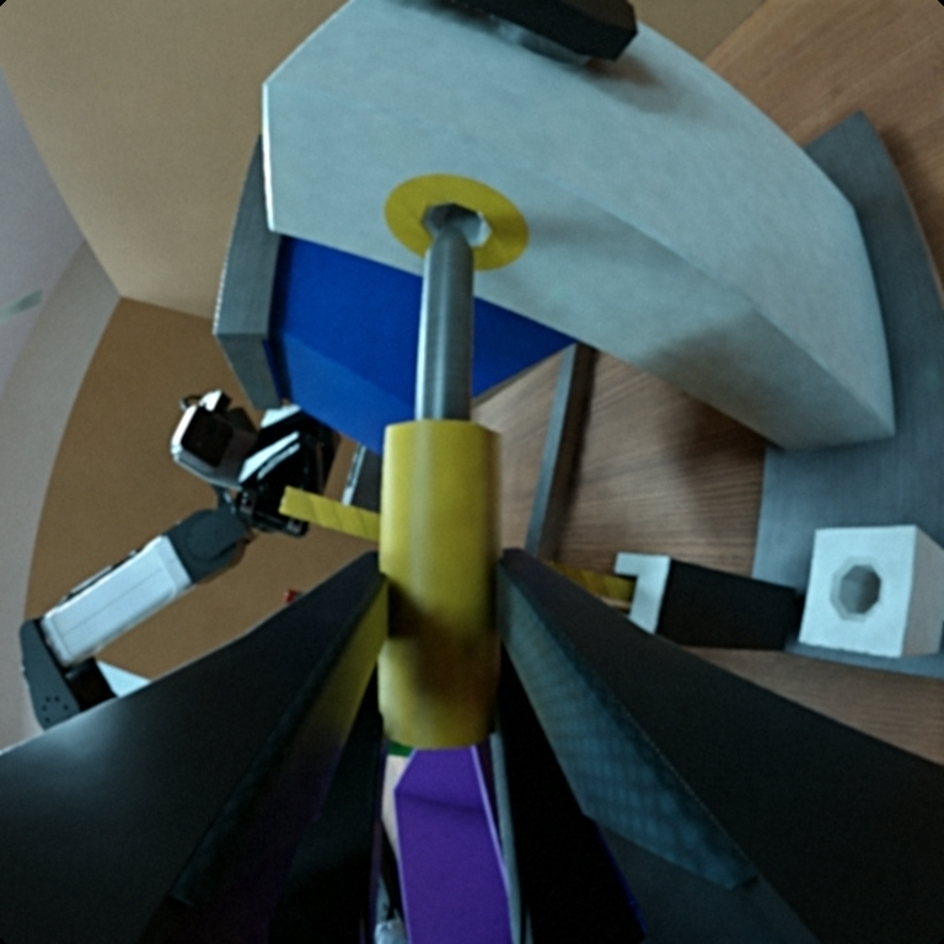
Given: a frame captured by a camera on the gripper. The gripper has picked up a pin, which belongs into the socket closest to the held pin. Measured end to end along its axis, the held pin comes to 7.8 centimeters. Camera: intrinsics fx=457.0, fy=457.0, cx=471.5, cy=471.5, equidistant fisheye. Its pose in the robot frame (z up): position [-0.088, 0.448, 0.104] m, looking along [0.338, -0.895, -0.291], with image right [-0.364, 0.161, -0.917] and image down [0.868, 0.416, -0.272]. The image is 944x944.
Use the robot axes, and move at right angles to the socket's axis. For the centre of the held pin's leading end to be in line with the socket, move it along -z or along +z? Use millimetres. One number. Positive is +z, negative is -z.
0

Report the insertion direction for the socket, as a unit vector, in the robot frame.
[-0.85, -0.53, 0.00]

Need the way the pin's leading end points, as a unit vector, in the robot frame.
[-0.80, -0.56, 0.20]

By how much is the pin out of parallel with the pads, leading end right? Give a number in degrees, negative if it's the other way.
0

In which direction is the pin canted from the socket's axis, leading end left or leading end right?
left

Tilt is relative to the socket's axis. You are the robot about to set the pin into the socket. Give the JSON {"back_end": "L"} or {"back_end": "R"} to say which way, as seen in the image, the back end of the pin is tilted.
{"back_end": "R"}
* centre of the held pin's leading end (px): (451, 233)
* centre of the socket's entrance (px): (455, 227)
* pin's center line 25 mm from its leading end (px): (445, 362)
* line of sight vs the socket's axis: 50°
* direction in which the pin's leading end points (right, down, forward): [0.02, -0.98, 0.17]
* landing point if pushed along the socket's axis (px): (454, 226)
